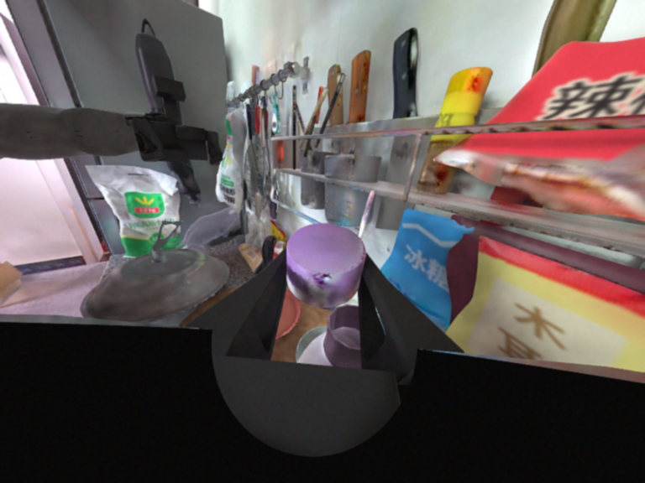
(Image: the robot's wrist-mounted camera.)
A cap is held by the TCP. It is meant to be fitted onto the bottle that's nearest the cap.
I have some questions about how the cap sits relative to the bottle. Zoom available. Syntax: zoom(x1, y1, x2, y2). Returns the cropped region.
zoom(220, 220, 420, 420)
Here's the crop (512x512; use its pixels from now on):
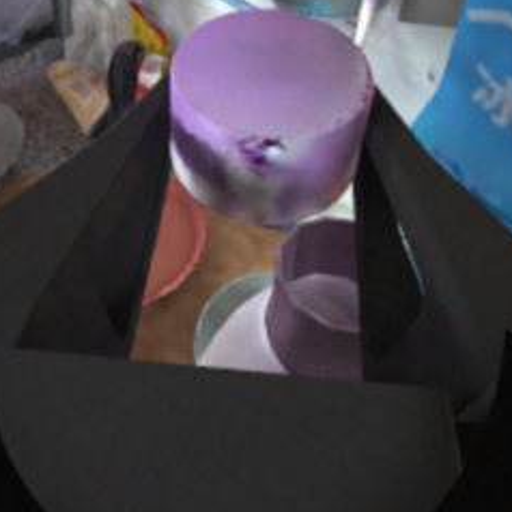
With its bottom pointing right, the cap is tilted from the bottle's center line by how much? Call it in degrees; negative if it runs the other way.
-2
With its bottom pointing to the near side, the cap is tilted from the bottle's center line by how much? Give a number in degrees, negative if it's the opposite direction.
-15
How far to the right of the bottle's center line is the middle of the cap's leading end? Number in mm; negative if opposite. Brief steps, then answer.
Bottom at [264, 142], bottle at [346, 267]
Gap along the axis ≈ 40.6 mm
Pushed straight on, it lands at [252, 255]
Its miss has a component of 94.3 px left
Scale that way ≈ 3.4 px/mm
Offset = 94.3 / 3.4 = 27.7 mm
Final answer: -27.7
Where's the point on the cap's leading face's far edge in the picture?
[281, 82]
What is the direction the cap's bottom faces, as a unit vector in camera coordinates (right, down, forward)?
[-0.07, 0.77, 0.63]
